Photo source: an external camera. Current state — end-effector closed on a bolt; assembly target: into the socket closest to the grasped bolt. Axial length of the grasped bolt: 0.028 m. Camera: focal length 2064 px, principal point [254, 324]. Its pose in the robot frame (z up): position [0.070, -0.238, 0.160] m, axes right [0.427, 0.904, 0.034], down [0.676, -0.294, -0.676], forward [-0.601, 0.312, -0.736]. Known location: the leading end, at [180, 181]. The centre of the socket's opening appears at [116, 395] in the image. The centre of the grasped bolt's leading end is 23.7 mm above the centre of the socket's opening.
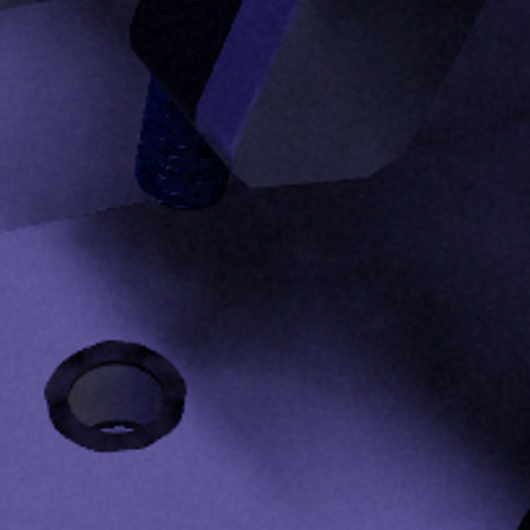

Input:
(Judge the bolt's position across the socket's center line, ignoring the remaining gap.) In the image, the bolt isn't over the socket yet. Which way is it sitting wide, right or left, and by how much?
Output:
Right, 5.8 mm

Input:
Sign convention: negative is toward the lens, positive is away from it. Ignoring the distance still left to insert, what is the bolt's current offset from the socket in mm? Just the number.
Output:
3.5

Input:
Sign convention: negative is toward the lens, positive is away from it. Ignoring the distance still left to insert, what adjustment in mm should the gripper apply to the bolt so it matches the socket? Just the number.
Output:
-3.5

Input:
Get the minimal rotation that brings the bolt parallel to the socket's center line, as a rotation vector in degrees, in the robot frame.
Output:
[8, -1, 0]

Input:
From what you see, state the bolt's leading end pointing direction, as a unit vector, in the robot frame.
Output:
[-0.02, -0.13, -0.99]

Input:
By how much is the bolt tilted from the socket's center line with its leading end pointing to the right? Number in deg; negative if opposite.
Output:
-8

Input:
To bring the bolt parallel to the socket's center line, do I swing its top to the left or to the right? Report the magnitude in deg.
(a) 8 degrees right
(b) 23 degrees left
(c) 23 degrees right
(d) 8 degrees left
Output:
d

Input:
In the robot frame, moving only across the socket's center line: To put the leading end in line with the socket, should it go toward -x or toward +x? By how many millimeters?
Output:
+x, 0.9 mm

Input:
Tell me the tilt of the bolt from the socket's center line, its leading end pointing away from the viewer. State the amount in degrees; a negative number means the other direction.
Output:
-2

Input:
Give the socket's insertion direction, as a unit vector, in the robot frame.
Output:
[0.00, 0.00, -1.00]

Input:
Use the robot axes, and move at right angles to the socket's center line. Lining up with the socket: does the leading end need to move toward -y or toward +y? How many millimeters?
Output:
-y, 6.7 mm
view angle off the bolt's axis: 49 degrees
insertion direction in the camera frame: [-0.03, 0.68, 0.74]
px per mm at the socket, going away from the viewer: 8.3
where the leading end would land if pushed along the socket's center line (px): [178, 367]
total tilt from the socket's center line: 8 degrees
